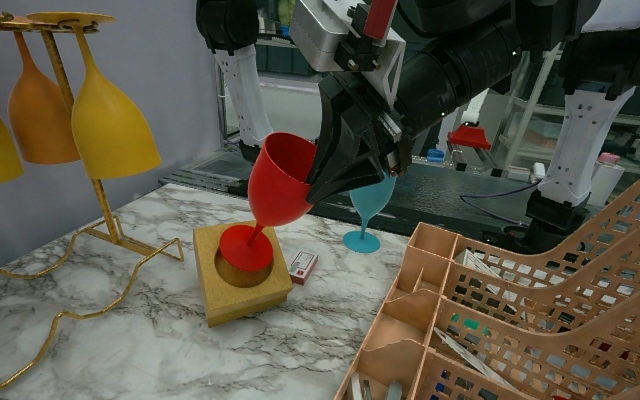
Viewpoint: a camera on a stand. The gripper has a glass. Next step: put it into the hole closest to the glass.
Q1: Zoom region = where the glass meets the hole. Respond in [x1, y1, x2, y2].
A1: [170, 130, 360, 320]
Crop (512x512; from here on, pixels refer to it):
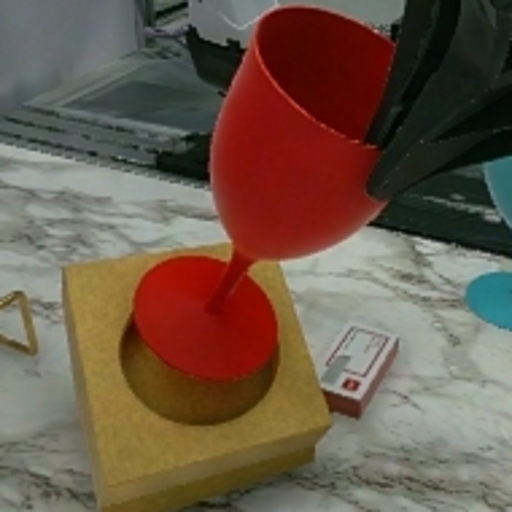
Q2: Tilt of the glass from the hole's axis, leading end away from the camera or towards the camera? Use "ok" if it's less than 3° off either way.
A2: towards
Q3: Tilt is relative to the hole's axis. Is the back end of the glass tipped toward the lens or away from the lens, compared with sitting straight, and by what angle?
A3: Away from the lens, 12.4°
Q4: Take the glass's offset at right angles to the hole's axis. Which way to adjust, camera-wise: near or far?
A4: Near.
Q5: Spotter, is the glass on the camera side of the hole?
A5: No
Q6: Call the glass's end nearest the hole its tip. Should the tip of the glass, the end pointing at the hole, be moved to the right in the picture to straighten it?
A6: Yes
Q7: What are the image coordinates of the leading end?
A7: [207, 315]
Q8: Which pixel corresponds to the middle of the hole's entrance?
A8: [202, 348]
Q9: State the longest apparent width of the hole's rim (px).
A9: 161
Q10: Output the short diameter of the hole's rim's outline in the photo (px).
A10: 147
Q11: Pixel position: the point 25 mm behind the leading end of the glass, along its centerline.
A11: [225, 287]
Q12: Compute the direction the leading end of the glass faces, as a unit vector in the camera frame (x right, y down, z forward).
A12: [-0.49, 0.66, 0.57]
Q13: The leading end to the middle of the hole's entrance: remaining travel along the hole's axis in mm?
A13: Can't tell exactly from this far: roughly 0 to 32 mm. A closer look would help.
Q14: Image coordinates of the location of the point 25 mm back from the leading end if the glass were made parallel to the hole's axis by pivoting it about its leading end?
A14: [216, 293]
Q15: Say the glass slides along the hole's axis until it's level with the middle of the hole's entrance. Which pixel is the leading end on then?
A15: [204, 325]
